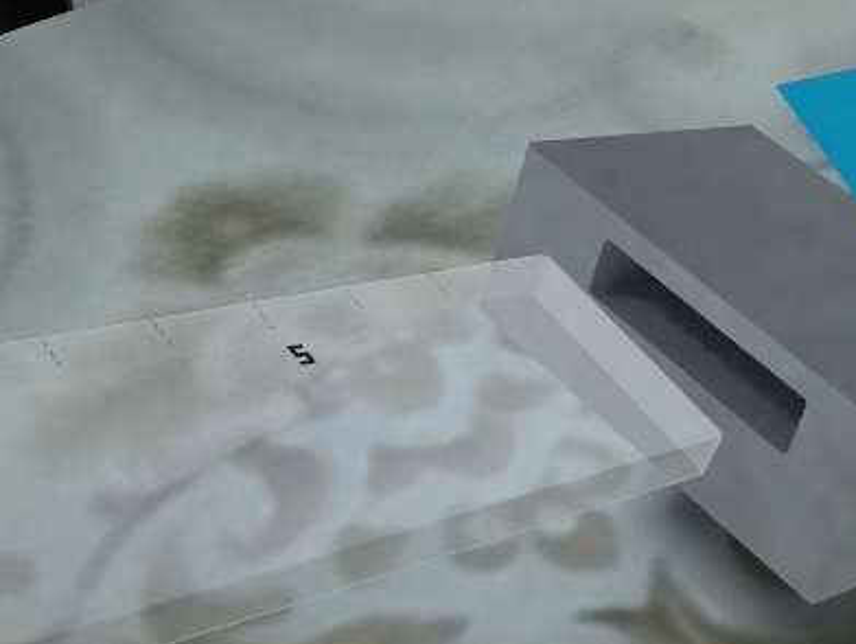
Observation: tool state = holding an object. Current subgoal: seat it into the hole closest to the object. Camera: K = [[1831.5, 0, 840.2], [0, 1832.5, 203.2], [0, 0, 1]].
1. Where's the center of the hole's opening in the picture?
(692, 343)
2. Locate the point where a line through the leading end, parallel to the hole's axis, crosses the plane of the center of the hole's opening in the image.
(662, 352)
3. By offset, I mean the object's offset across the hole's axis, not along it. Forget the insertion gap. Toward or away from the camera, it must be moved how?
Toward the camera
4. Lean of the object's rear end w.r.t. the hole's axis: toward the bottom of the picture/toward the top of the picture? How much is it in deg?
down, 1.2 degrees
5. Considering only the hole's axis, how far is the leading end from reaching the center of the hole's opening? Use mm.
5.4 mm
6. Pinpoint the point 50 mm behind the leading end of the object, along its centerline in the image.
(189, 463)
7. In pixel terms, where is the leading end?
(625, 360)
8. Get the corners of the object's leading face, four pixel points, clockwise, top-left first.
(547, 251), (728, 436), (708, 474), (530, 289)
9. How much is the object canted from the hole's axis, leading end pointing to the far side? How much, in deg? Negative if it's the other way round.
0.7
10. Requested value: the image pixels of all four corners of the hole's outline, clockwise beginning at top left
(605, 237), (808, 400), (785, 456), (587, 291)
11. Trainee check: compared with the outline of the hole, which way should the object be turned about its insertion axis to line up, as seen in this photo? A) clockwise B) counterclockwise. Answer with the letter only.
B
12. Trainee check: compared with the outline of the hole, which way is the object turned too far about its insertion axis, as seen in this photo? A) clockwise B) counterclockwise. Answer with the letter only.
A
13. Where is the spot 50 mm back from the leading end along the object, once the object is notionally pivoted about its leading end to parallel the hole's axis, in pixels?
(182, 451)
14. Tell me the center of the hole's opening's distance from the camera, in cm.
19.1 cm
